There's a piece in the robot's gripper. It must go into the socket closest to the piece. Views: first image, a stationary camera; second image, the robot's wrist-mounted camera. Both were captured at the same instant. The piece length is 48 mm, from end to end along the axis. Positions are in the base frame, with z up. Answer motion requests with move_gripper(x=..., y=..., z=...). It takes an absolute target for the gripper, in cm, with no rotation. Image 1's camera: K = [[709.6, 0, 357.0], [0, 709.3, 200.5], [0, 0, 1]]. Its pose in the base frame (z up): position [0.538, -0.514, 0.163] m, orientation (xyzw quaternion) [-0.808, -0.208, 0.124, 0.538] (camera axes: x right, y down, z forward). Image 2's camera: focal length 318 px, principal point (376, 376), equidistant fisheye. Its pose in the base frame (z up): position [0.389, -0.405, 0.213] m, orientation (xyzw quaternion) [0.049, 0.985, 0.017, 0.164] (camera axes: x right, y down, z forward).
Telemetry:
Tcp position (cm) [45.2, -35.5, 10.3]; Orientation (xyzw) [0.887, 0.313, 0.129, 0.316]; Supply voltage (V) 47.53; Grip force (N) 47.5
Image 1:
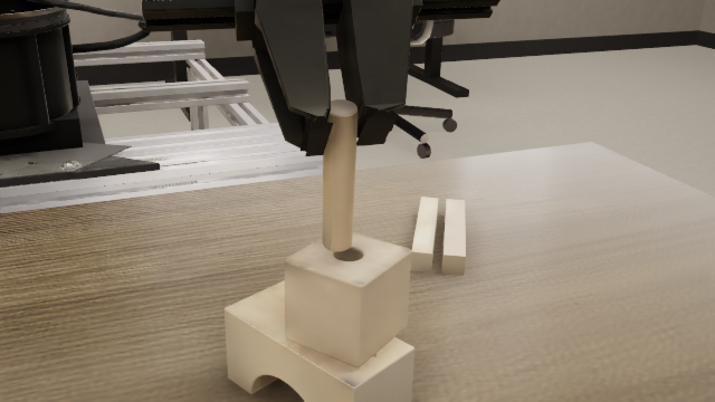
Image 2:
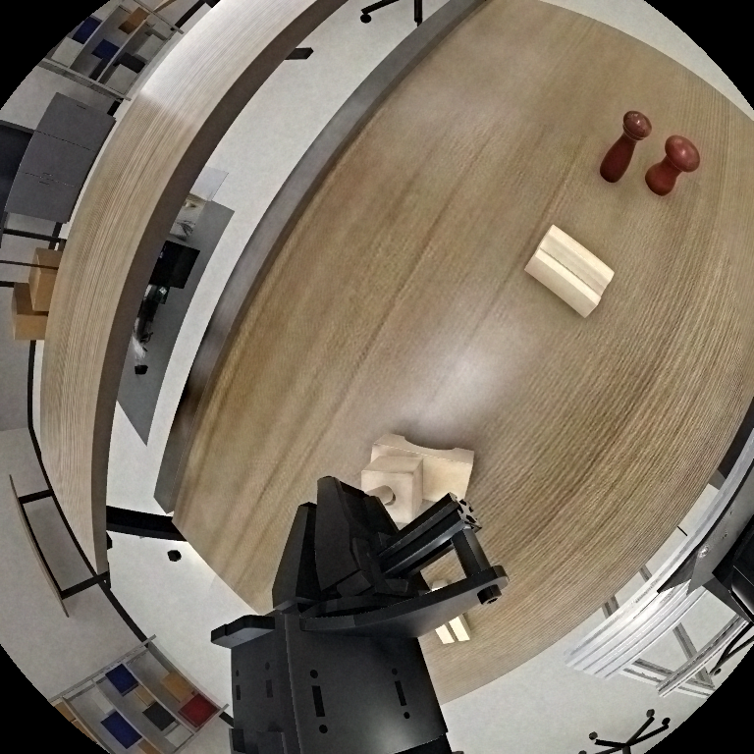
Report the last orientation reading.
[0.887, 0.313, 0.129, 0.316]

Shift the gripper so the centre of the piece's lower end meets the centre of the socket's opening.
move_gripper(x=45.3, y=-35.0, z=9.7)

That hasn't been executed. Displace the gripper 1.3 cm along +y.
move_gripper(x=45.2, y=-34.2, z=10.3)
